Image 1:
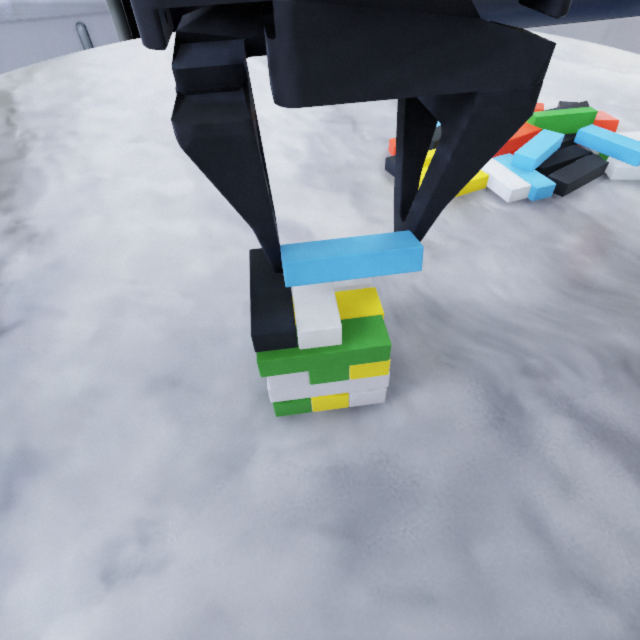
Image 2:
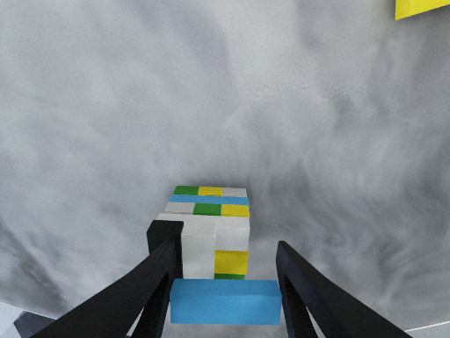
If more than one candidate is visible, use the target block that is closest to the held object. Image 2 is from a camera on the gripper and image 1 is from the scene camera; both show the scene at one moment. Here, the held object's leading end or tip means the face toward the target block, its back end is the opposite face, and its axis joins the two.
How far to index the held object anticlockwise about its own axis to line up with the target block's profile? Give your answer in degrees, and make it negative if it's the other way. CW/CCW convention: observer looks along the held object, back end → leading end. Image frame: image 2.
-1
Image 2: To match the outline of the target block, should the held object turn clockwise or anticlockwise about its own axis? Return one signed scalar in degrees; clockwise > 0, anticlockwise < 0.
1
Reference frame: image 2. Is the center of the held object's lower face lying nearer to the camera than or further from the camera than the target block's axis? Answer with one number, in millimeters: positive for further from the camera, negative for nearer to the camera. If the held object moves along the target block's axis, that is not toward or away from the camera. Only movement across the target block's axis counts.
-0.2
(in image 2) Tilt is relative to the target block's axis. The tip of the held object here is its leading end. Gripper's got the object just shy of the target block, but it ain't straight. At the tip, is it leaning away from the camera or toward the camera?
Away
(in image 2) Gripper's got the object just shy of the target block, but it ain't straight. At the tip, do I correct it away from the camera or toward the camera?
Toward
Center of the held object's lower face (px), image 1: (350, 269)
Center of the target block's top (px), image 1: (356, 302)
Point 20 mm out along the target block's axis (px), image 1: (358, 264)
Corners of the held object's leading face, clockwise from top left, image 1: (282, 268), (408, 253), (422, 271), (285, 288)
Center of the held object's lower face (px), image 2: (225, 292)
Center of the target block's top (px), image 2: (230, 264)
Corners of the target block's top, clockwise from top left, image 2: (213, 253), (249, 254), (247, 275), (213, 274)
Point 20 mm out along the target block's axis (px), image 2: (231, 298)
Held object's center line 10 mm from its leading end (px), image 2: (225, 309)
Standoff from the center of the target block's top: 17.6 mm
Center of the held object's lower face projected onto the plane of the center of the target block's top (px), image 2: (225, 264)
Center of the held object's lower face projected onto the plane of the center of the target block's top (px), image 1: (349, 302)
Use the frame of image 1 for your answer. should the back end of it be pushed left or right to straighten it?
right
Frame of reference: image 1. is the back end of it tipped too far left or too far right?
left
